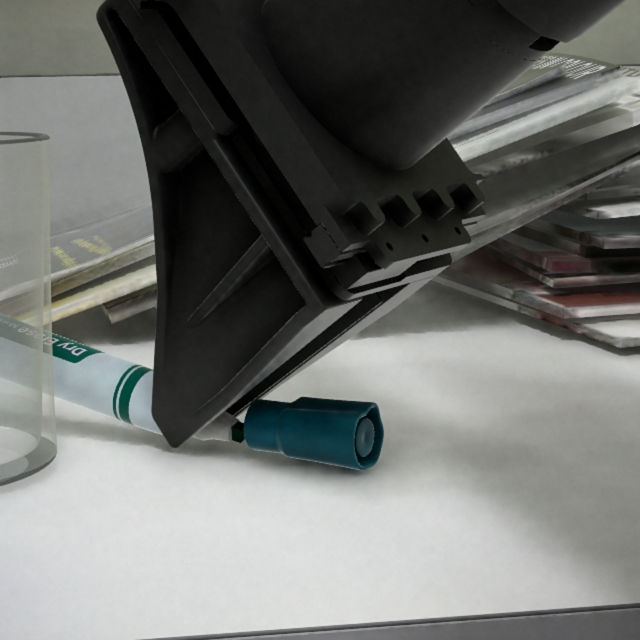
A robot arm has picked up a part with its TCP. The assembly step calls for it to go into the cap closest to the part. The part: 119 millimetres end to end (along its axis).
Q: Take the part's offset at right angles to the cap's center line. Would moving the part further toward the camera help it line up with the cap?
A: Yes

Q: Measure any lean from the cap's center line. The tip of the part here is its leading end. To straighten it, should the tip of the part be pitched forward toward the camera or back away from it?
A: The tip should be pitched forward toward the camera.

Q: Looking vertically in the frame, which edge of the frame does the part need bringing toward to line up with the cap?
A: The top edge

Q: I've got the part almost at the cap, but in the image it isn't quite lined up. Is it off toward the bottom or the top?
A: bottom

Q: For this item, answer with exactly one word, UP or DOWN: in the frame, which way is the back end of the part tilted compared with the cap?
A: UP

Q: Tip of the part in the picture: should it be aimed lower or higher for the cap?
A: higher

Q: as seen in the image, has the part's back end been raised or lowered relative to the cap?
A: it's been raised.
